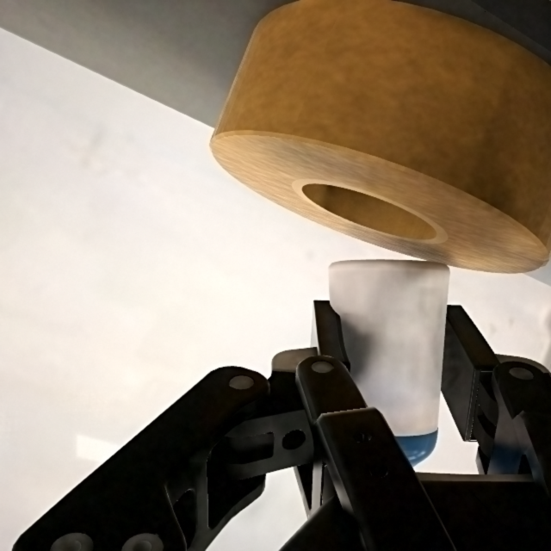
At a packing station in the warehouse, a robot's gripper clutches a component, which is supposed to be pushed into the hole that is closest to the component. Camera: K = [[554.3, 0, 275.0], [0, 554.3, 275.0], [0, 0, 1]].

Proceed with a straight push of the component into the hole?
No. Swing the component's tail end 19 deg to the left and 4 deg nearer to the camera, pivoting on its leading end. Shift the component 9.7 mm to the left and 23.0 mm nearer to the camera. Then slide it straight in.
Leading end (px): (387, 263)
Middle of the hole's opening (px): (367, 213)
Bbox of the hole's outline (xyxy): [301, 183, 436, 239]
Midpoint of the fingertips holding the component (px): (381, 331)
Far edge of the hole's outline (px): (364, 226)
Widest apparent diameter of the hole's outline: 143 px
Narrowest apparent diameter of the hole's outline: 31 px
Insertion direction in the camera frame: [0.36, -0.93, 0.05]
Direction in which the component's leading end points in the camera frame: [0.02, -1.00, 0.04]
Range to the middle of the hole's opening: 14.3 cm
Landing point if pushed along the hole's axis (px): (395, 241)
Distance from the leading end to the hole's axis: 24.9 mm
